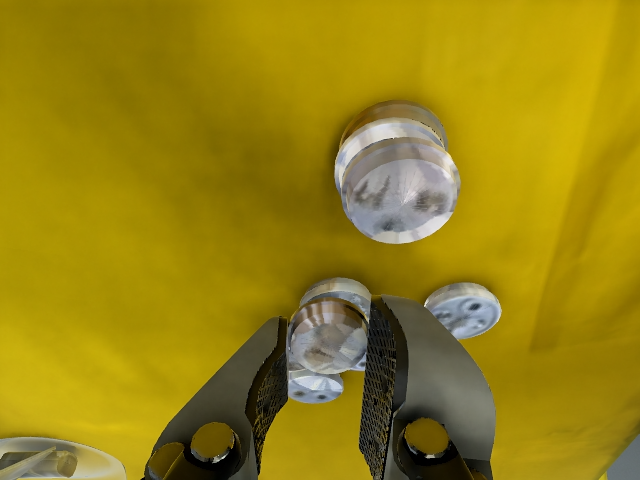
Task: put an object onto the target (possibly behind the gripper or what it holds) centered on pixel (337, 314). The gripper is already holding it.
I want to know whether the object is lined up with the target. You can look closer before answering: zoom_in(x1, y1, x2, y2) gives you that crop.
zoom_in(250, 230, 420, 400)
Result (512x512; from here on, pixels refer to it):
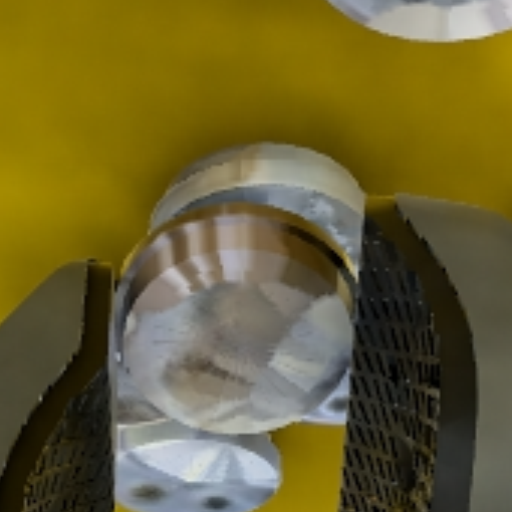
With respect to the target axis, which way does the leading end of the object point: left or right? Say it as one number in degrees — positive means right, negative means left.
-1
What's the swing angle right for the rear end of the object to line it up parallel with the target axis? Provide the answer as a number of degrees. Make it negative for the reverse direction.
-1
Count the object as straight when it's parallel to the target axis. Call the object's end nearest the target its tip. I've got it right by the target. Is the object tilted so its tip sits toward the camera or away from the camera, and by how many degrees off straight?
Tip away from the camera, 19°
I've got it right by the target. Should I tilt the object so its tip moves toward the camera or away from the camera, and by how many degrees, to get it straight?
Tip toward the camera, 19°
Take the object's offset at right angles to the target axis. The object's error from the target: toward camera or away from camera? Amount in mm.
Toward camera, 3.0 mm.
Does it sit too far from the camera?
No.
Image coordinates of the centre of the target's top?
[264, 255]
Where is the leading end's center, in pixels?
[236, 304]
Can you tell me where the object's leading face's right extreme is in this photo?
[361, 300]
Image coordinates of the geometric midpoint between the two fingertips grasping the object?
[238, 288]
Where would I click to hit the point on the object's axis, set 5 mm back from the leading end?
[238, 335]
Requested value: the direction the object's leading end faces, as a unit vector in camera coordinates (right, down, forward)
[-0.01, -0.41, 0.91]
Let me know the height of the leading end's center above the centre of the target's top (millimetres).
8.4
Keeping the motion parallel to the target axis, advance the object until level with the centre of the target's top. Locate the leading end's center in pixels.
[235, 239]
